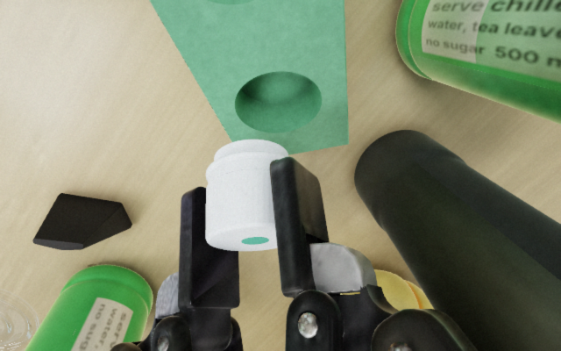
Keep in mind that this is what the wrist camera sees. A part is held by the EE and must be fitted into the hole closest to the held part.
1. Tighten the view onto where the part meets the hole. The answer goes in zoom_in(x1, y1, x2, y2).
zoom_in(110, 10, 370, 270)
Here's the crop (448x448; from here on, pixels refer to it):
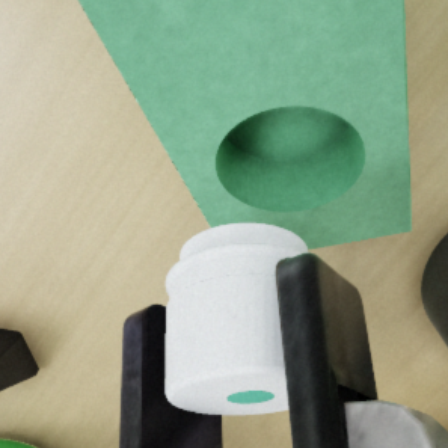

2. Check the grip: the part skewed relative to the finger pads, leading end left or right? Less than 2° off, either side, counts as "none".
none

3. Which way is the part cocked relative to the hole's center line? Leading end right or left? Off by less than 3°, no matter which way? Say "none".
none

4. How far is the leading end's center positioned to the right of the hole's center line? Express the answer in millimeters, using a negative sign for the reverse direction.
-11

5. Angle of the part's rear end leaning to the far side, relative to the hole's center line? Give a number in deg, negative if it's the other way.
4

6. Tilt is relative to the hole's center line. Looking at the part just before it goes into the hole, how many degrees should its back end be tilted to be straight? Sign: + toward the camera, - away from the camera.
+4°

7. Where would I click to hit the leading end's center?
x=244, y=256

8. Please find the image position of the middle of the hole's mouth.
x=290, y=165

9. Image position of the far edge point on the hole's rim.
x=291, y=211

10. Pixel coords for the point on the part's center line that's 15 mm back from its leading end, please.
x=247, y=326

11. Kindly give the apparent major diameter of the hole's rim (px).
151

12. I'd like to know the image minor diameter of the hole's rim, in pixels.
104

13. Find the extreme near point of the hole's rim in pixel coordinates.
x=290, y=106

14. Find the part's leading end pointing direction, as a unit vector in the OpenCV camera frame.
[-0.08, -0.90, 0.44]

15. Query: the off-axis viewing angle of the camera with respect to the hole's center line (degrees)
47

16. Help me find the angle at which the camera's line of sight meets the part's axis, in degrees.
61

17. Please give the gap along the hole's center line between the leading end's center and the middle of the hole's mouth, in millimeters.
24

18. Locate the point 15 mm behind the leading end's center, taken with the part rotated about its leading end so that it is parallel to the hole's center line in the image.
x=247, y=323

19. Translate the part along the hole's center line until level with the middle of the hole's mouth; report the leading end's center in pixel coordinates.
x=241, y=166

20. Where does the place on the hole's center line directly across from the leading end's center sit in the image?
x=299, y=254

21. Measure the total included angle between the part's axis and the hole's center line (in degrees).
4
